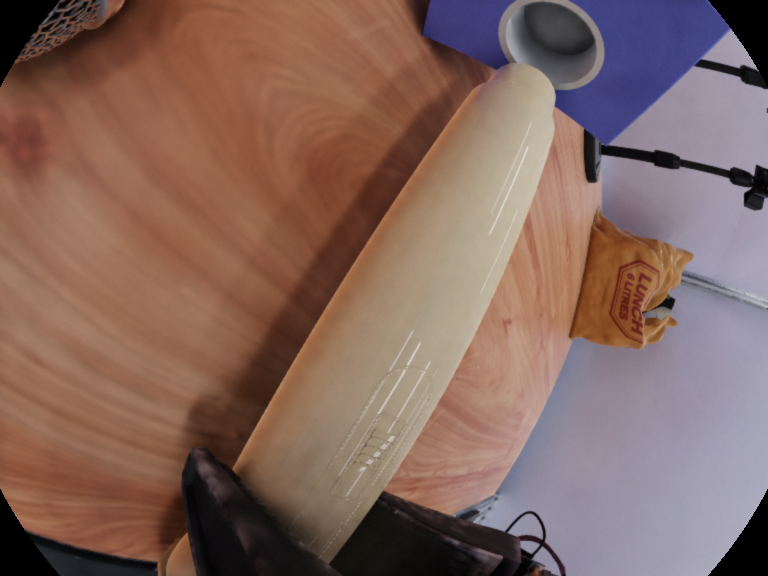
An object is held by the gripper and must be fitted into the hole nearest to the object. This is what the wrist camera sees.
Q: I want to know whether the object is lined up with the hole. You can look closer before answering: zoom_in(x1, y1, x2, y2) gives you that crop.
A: zoom_in(290, 0, 690, 400)
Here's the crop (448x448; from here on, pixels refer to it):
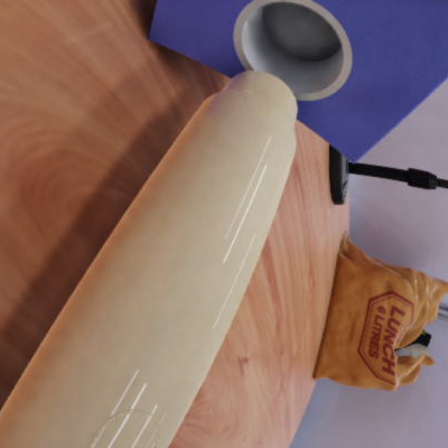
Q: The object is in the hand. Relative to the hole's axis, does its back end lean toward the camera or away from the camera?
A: away
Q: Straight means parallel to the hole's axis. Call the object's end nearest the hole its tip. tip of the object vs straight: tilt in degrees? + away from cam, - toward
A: -3°
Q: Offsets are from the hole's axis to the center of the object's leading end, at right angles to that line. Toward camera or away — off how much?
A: 22 mm away from the camera.
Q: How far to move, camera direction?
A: 22 mm toward the camera.
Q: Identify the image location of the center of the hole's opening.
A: (291, 49)
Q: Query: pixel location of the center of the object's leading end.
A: (262, 101)
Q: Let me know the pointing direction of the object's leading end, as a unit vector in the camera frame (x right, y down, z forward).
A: [0.50, -0.85, 0.17]
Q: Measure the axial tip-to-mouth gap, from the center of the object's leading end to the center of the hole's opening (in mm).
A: 3 mm
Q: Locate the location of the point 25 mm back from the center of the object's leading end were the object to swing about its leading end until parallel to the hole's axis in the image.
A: (242, 138)
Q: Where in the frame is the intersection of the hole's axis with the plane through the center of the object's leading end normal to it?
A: (290, 52)
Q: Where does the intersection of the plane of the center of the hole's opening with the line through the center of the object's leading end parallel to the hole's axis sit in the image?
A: (264, 96)
